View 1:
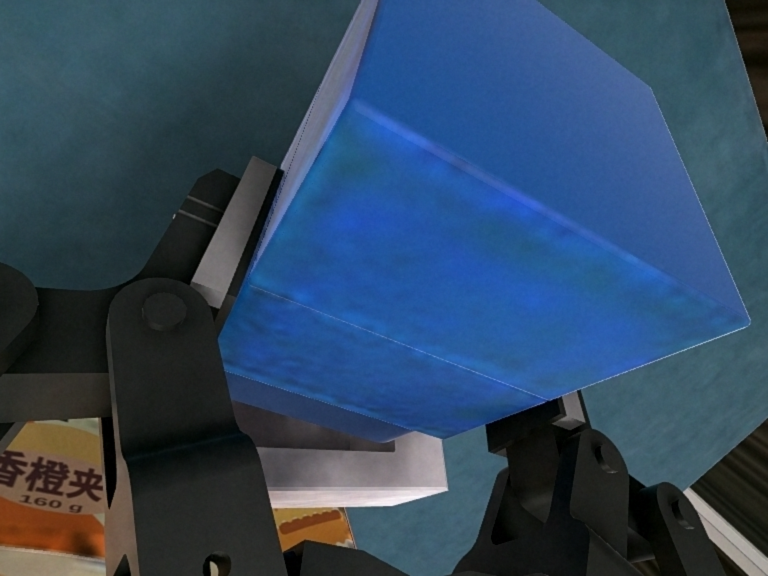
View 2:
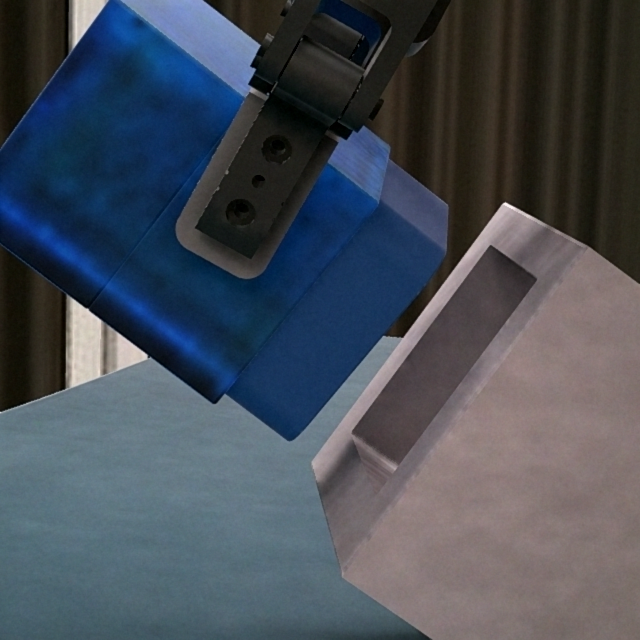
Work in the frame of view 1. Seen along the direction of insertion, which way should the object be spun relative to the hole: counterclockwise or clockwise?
It should be spun counterclockwise.
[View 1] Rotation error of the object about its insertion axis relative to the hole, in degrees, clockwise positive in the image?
+11.4
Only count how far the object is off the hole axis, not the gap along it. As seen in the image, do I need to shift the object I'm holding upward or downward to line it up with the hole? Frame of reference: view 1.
downward
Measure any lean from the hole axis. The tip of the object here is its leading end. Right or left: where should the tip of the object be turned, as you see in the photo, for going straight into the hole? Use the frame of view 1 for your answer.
right
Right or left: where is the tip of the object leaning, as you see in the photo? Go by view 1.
left
